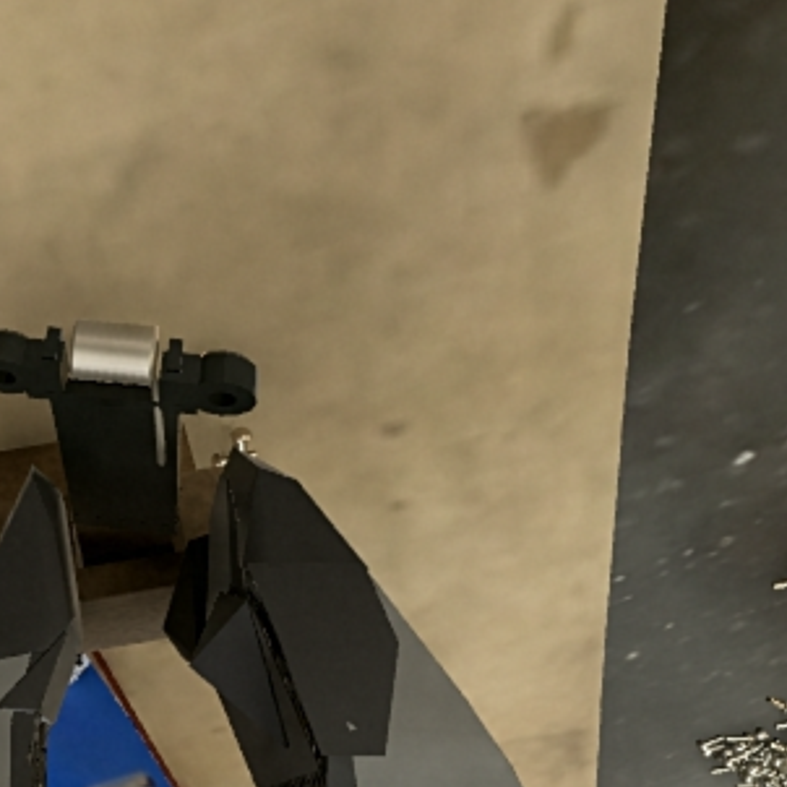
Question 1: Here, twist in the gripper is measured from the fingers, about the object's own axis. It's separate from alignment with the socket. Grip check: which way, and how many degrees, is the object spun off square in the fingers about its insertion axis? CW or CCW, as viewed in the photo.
CW 11°
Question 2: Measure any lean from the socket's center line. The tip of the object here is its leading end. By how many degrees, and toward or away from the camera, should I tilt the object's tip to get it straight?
5 degrees, away from the camera.
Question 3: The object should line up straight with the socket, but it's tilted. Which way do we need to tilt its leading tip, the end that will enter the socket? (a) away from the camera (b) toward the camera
a
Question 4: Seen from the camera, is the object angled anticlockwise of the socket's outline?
No
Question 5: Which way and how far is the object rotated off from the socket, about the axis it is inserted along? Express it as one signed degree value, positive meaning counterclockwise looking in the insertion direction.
-16°
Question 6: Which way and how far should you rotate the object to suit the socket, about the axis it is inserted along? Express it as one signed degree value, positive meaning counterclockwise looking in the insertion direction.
+16°
